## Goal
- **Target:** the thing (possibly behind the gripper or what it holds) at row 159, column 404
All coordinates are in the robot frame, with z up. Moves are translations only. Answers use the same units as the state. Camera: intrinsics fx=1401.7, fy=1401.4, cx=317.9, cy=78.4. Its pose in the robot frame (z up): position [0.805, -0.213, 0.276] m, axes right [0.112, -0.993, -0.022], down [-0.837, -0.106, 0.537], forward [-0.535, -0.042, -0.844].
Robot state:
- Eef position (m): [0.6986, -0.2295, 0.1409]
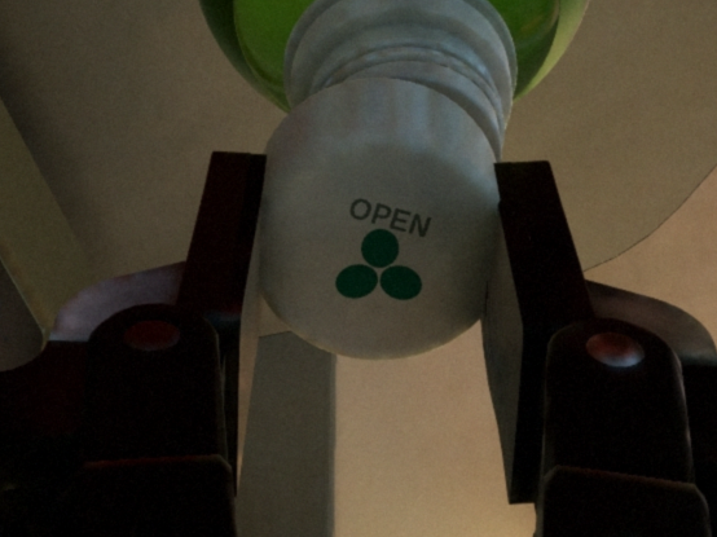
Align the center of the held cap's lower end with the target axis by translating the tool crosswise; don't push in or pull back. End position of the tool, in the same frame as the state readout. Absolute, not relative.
[0.6992, -0.2329, 0.1409]

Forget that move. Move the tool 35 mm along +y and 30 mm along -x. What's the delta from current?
[-0.0300, 0.0350, 0.0000]
